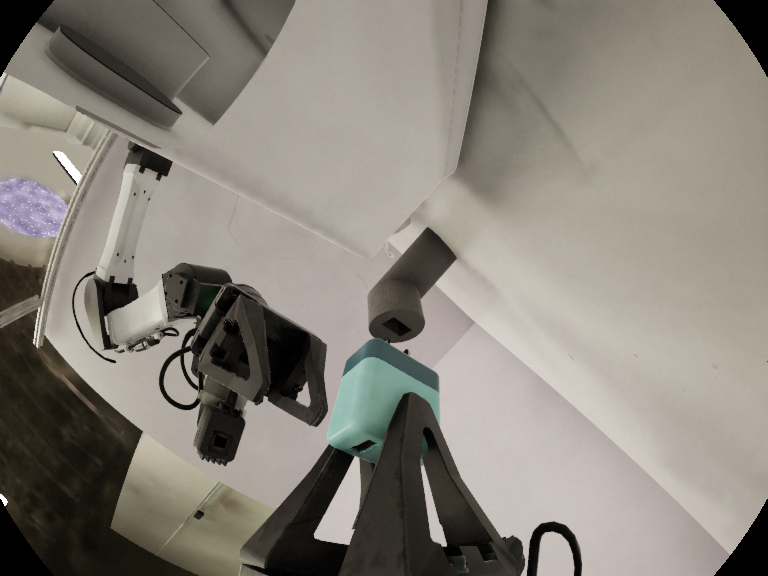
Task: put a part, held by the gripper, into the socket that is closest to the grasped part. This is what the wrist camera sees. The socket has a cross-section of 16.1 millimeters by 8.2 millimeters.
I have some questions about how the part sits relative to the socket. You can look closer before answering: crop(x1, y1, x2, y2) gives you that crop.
crop(270, 270, 450, 450)
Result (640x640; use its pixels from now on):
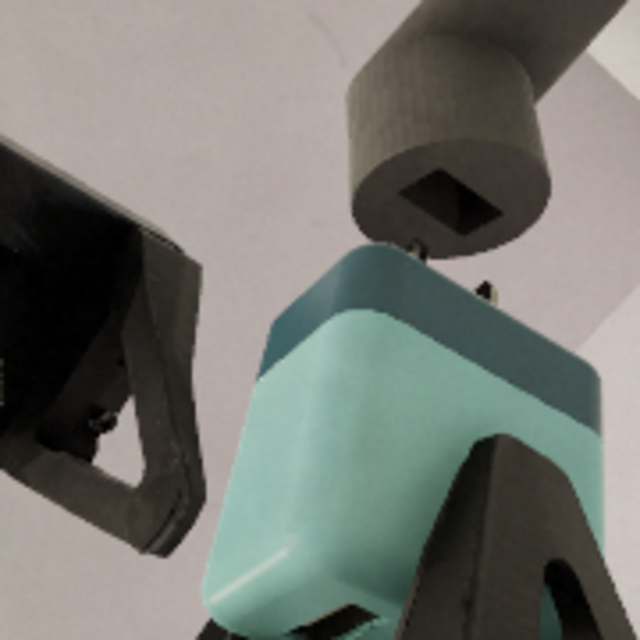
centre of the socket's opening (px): [451, 203]
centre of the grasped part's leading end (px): [448, 267]
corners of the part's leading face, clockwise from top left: [398, 253], [420, 233], [497, 281], [474, 299]
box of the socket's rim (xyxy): [395, 167, 505, 236]
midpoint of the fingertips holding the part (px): [430, 499]
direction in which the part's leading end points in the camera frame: [0.11, -0.55, 0.83]
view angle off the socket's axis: 54°
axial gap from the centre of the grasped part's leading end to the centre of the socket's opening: 9.7 mm
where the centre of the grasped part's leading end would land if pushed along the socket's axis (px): [441, 213]
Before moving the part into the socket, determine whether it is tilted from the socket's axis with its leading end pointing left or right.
right
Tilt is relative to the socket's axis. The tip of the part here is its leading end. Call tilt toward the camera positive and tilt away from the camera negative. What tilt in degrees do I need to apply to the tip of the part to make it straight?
+13°
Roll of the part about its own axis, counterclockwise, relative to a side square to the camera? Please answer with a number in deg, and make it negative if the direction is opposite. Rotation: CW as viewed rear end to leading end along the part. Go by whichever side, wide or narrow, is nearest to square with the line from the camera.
-34
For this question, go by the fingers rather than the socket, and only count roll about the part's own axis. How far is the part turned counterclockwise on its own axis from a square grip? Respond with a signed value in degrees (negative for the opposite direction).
13
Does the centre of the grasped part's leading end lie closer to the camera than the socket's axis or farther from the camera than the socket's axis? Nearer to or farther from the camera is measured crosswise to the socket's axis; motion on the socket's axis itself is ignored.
farther
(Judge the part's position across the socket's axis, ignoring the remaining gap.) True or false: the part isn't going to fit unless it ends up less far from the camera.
True
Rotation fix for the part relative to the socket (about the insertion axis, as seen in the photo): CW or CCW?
CW
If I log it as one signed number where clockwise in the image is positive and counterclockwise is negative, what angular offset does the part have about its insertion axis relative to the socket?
-14°
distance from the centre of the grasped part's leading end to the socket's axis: 2.8 mm
